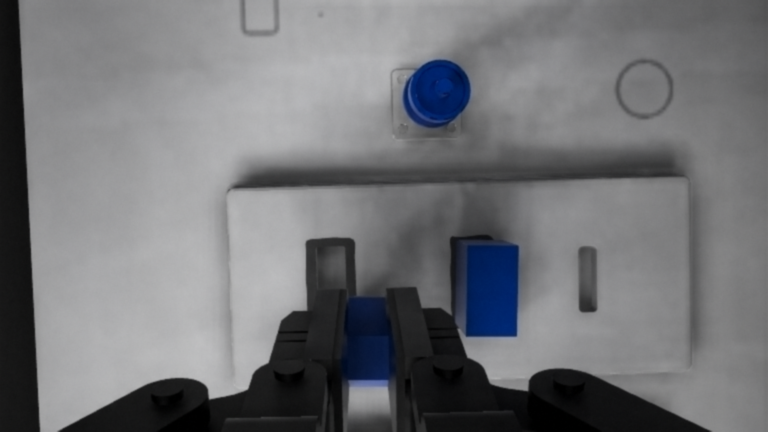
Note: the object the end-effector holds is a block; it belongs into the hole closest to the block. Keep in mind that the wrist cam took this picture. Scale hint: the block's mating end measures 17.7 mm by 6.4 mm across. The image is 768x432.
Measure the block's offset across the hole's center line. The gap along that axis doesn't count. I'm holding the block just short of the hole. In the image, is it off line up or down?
down
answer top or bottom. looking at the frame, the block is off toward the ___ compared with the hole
bottom
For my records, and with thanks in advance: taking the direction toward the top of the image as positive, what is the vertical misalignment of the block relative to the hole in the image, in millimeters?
-11.1 mm
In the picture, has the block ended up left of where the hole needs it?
No
